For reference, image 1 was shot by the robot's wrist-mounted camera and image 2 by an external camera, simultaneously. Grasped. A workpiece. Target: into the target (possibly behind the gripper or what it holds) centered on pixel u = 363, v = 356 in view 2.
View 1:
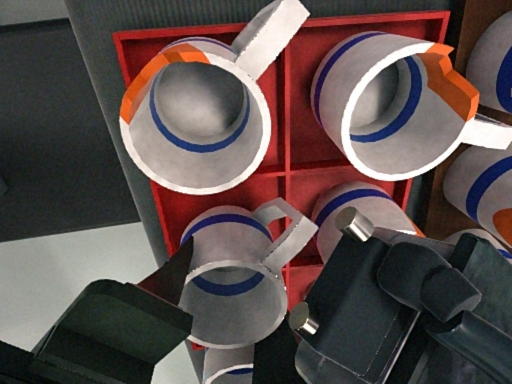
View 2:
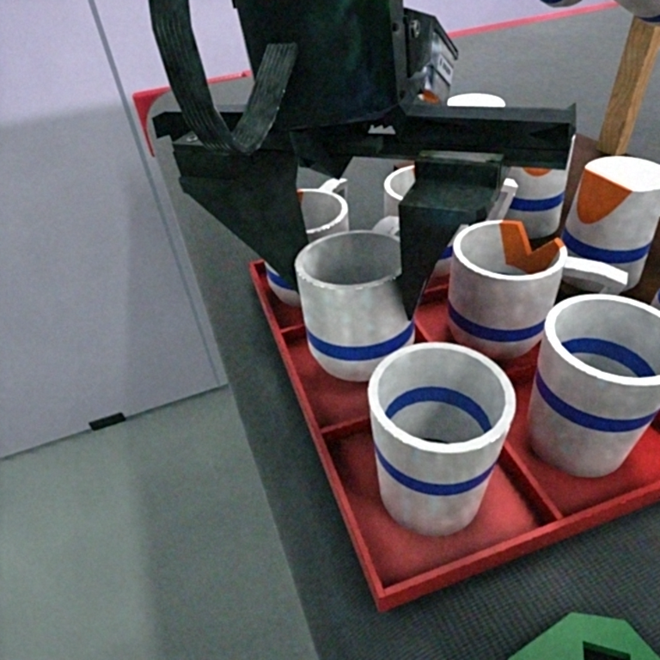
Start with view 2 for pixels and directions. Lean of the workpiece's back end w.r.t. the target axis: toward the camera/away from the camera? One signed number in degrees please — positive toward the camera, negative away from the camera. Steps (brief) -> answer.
If it were straight, the workpiece would be seen about 46° from end-on
It's seen about 50° from end-on
Its back end leans 50 - 46 = 4° away from the camera, so its leading end points toward the camera
So: -4
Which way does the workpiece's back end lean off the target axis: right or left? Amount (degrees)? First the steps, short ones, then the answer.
Leading end at [362, 350]
50 mm back along its center line: [355, 271]
If it were straight, that would be at [359, 275]
The difference has a component of 3.8 px left
At about 2.09 px/mm, that's 3.8 / 2.09 = 1.8 mm
Its back end leans asin(1.8 / 50) = 2° that way, so its leading end points right
So: left, 2°
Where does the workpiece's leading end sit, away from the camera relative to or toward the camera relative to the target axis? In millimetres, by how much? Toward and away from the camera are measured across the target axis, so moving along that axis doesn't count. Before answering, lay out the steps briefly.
View 2: leading end at [362, 350], target at [363, 356]
View 1: leading end at [227, 238], target at [228, 232]
Let g be the gap along the axis, d the offset away from view 2's camera, and s the offset to the right in view 2
s ≈ -0.5 mm
In view 2 it looks 3.1 mm out along the axis: 0.71 g + 0.71 d = 3.1
In view 1 it looks 3.9 mm out along the axis: 0.62 g - 0.75 d + 0.23 s = 3.9
Solving: g = 5.3 mm, d = -1.0 mm
So: toward, 1.0 mm
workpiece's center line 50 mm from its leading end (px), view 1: [229, 296]
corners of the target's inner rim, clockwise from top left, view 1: [156, 188], [285, 175], [285, 268], [179, 280]
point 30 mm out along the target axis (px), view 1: [230, 265]
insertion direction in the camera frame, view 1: [-0.11, -0.51, 0.85]
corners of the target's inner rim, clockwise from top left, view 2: [280, 332], [398, 300], [459, 384], [319, 429]
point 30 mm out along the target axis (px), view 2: [361, 315]
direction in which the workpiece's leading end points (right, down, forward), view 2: [0.11, 0.79, 0.60]
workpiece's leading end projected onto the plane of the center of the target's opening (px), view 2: [362, 357]
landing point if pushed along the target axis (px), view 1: [226, 233]
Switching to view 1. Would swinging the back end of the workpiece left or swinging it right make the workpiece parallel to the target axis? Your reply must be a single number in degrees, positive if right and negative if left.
1
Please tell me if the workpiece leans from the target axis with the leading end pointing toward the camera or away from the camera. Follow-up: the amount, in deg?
away, 5°
